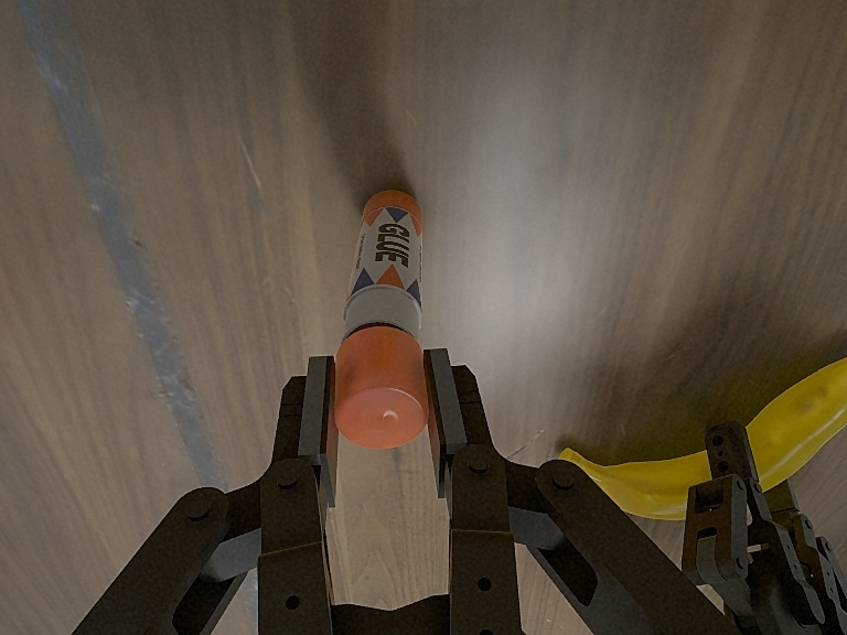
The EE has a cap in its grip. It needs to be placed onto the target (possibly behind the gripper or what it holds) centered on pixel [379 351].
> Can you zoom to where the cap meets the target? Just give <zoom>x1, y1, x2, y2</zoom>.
<zoom>300, 260, 480, 440</zoom>
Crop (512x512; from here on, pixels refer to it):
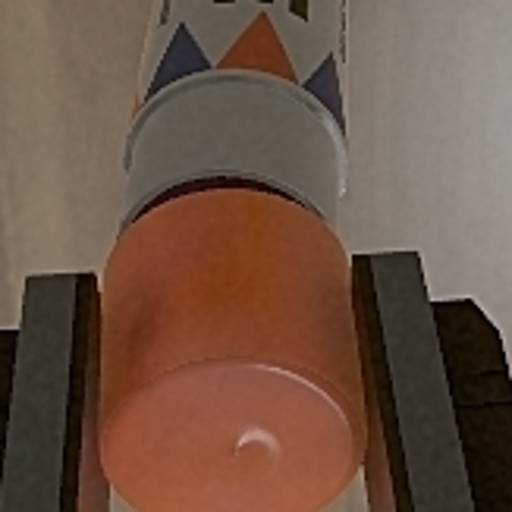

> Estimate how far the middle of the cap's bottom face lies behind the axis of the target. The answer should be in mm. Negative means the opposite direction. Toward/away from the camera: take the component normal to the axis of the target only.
0.4

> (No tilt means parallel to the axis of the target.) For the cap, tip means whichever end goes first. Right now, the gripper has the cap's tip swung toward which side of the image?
Left
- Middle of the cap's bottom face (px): x=227, y=286
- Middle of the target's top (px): x=227, y=259
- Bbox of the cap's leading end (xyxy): [102, 187, 350, 376]
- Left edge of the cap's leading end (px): x=102, y=282
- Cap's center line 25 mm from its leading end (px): x=234, y=455
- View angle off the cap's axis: 40.9°
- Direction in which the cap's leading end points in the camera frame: [-0.09, -0.59, 0.80]
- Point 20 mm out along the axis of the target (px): x=215, y=385
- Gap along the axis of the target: 4.1 mm
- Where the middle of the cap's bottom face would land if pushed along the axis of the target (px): x=229, y=262
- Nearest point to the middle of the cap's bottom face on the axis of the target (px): x=225, y=283
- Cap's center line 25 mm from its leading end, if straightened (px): x=211, y=455
